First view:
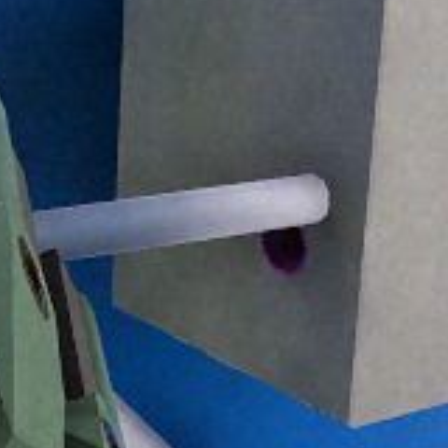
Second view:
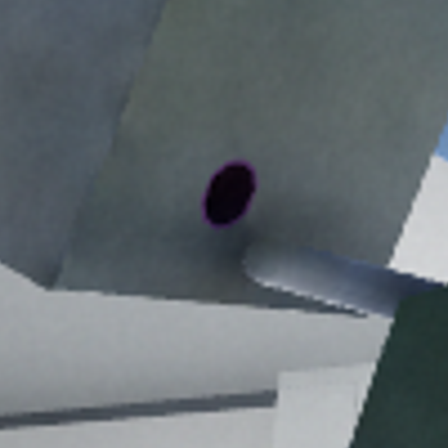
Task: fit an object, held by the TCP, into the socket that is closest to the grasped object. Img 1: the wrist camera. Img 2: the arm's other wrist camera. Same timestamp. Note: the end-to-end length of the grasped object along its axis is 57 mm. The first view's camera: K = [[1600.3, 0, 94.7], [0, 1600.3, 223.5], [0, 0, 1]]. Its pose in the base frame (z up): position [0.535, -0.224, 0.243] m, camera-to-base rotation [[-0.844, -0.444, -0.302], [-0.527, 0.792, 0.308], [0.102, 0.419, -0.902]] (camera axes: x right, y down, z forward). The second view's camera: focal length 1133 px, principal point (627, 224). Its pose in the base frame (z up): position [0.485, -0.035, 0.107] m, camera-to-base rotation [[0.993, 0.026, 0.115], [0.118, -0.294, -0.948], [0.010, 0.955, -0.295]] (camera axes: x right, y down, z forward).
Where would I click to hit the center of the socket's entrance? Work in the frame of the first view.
(283, 242)

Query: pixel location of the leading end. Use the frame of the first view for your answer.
(320, 197)

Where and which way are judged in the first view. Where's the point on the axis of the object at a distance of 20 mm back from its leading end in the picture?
(171, 216)

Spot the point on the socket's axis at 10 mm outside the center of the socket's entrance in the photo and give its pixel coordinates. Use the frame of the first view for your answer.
(222, 253)

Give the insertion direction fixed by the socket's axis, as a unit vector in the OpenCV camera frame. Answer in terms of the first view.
[0.83, -0.13, 0.55]

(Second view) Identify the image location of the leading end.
(256, 258)

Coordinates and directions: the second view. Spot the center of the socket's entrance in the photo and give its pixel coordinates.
(229, 194)

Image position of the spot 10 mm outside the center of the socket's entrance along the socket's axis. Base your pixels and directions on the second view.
(288, 223)

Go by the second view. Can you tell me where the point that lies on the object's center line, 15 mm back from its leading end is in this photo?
(347, 278)

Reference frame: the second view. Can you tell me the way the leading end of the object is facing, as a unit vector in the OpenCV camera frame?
[-0.89, -0.15, 0.43]

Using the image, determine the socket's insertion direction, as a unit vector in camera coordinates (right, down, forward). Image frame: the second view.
[-0.85, -0.36, 0.39]

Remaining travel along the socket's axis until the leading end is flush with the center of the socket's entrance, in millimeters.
1.0 mm

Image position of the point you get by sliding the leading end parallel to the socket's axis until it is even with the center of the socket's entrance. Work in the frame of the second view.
(251, 255)

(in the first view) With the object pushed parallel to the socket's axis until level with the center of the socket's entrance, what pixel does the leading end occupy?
(326, 196)

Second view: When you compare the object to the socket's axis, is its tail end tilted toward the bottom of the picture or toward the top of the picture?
Up

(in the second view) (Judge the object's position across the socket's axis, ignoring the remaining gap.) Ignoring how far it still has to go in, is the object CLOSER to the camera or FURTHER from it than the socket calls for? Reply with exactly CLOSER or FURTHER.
FURTHER

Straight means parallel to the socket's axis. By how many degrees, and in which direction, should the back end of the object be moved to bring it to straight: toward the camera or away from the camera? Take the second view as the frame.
4.8°, away from the camera

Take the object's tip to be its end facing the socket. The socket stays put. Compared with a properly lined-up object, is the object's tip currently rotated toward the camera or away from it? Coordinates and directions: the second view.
The tip is rotated 4.8° away from the camera.
